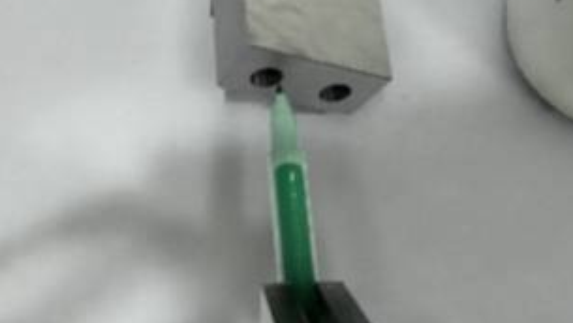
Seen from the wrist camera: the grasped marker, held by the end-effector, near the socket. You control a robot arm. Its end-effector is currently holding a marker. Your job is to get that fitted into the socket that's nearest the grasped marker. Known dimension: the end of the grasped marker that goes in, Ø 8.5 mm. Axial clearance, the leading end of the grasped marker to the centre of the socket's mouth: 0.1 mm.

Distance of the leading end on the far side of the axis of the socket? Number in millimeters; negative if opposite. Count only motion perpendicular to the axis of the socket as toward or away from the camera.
2.8
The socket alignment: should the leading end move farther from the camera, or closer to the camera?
Closer
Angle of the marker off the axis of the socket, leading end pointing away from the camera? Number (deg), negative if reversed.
0
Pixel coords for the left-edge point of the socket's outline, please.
(249, 79)
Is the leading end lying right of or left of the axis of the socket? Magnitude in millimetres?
Right, 3.5 mm
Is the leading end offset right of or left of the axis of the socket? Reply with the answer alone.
Right
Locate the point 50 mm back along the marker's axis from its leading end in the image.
(293, 236)
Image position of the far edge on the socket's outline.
(267, 87)
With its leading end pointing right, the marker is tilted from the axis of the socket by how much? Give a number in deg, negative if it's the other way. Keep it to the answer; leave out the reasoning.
0
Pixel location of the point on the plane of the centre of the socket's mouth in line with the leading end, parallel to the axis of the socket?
(278, 81)
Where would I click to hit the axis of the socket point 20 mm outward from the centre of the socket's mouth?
(271, 136)
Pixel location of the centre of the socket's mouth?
(266, 77)
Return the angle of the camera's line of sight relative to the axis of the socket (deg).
56°
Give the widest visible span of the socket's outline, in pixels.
34 px
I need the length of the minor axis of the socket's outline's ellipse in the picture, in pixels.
19 px
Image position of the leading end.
(278, 82)
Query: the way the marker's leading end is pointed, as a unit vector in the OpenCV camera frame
[-0.03, -0.93, 0.36]
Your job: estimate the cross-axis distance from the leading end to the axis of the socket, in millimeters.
4.5 mm
